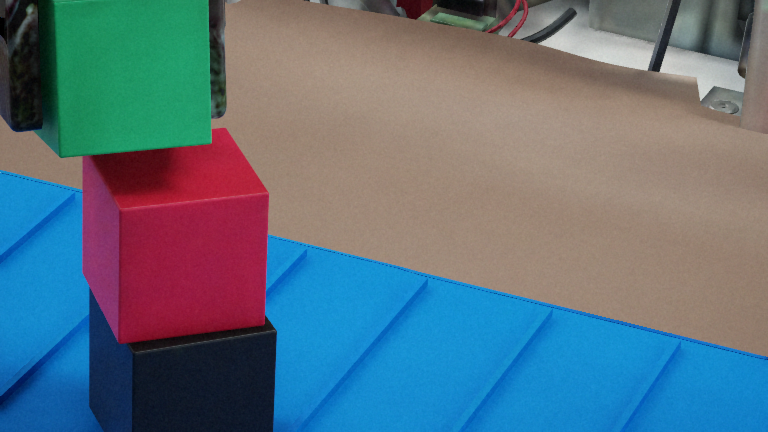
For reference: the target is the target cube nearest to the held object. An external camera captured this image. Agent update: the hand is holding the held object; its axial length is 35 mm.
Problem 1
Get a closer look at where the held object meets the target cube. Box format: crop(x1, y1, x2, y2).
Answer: crop(0, 0, 420, 420)
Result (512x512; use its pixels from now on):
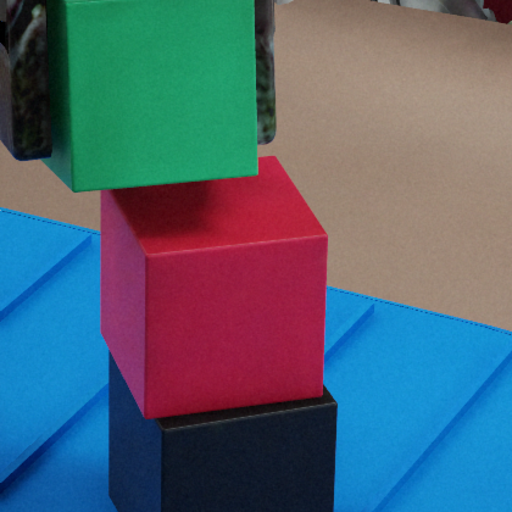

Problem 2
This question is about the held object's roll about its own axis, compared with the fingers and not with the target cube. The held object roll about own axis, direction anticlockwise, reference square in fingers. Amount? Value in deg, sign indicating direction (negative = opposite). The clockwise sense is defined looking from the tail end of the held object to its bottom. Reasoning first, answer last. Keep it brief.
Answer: Across its bottom, its midline runs from (50, 171) to (232, 155)
Square in the fingers, that would run from (50, 171) to (232, 155)
So it's rolled about 0°
So: 0

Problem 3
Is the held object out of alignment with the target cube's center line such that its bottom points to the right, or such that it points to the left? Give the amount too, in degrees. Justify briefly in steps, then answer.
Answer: Bottom at (142, 163)
30 mm back along its center line: (137, 6)
If it were straight, that would be at (143, 16)
The difference has a component of 6.9 px to the left
At about 5.44 px/mm, that's 6.9 / 5.44 = 1.3 mm
Its tail end leans asin(1.3 / 30) = 2° that way, so its bottom points to the right
So: Right, 2°

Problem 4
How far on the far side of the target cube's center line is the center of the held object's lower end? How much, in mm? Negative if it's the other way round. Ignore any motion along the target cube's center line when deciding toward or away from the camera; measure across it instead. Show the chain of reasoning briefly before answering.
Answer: Bottom at (142, 163), target cube at (212, 203)
Gap along the axis ≈ 8.8 mm
Pushed straight on, it lands at (142, 204)
Its miss has a component of 2.9 px nearer to the camera
Scale that way ≈ 2.38 px/mm
Offset = 2.9 / 2.38 = 1.2 mm
So: -1.2

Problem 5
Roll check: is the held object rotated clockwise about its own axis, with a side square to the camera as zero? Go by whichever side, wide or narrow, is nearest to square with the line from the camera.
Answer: No

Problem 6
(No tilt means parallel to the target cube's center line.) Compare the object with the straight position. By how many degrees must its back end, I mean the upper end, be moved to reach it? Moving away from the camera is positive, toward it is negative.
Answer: -12°

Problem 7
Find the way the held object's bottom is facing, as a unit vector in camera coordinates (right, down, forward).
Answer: [0.01, 0.96, 0.27]

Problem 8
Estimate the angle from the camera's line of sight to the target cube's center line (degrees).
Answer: 63°

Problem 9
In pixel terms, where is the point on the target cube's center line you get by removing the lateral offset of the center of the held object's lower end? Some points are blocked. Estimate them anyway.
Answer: (213, 161)
